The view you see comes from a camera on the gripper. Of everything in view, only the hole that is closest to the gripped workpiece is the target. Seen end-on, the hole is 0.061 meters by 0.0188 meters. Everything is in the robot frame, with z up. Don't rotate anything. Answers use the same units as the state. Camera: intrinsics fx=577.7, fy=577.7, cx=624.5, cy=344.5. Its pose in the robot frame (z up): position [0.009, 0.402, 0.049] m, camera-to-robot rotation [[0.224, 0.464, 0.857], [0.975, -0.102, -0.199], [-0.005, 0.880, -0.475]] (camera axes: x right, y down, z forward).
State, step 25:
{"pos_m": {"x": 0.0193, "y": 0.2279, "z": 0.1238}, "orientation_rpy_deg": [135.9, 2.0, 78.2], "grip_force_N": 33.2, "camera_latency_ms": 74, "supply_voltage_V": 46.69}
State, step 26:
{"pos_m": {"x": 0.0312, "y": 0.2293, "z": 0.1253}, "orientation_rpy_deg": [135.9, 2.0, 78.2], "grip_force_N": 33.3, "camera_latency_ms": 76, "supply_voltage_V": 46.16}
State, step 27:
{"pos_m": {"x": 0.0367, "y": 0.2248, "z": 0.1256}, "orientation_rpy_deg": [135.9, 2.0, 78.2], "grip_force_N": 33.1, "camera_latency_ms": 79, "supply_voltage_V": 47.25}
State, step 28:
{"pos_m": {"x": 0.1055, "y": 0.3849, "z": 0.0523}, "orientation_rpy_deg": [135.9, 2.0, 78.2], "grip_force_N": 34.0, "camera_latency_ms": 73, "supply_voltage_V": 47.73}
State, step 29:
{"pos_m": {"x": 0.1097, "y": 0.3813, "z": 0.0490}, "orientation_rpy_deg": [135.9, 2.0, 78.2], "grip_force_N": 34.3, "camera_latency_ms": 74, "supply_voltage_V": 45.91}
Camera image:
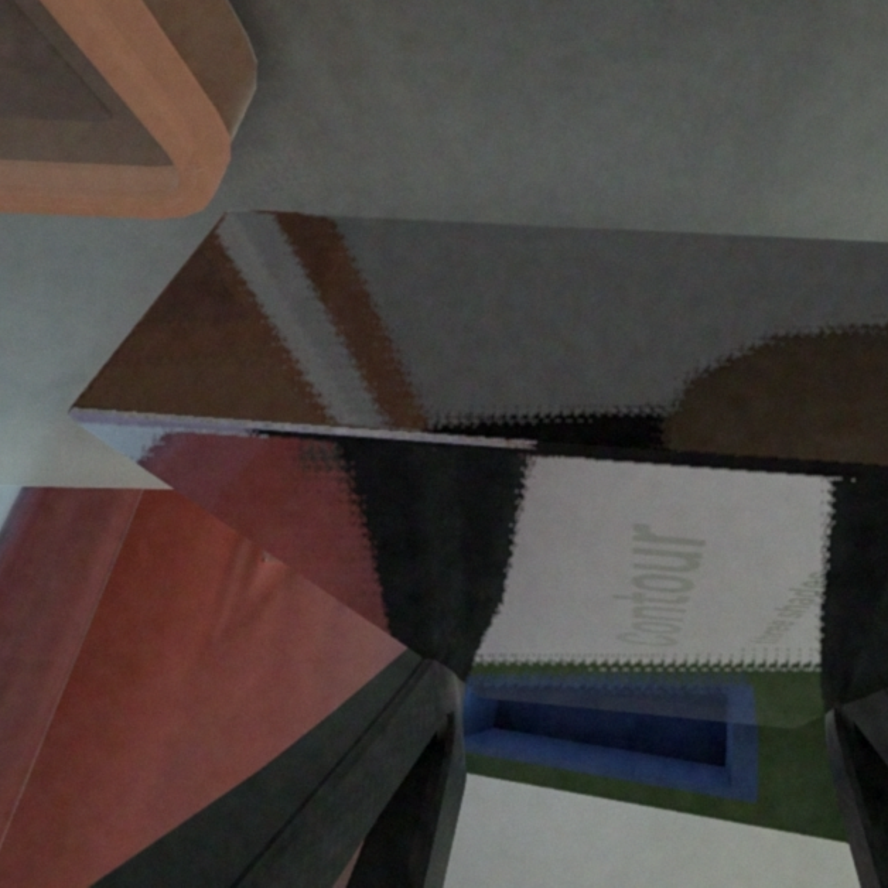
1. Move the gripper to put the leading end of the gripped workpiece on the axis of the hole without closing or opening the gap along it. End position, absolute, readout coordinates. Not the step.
{"x": 0.1083, "y": 0.3694, "z": 0.0591}
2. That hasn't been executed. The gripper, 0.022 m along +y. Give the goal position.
{"x": 0.1097, "y": 0.4033, "z": 0.0490}
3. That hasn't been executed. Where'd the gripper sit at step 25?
{"x": 0.0193, "y": 0.2279, "z": 0.1238}
